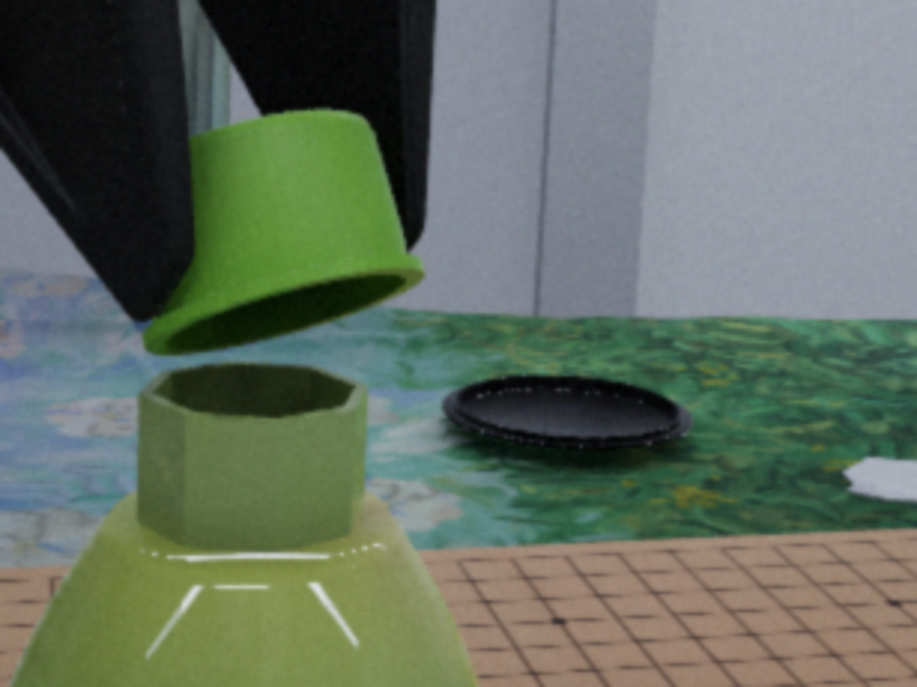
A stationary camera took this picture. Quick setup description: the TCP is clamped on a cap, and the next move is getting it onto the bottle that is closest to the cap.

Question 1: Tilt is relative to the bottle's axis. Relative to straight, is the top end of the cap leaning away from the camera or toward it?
It leans 23 degrees away from the camera.
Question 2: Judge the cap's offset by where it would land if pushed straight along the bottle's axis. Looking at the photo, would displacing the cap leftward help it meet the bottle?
Yes
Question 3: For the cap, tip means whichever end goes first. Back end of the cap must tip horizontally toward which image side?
Right
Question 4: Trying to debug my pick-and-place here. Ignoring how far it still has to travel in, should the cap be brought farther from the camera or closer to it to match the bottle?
Farther
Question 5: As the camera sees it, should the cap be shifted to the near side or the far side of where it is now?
the far side
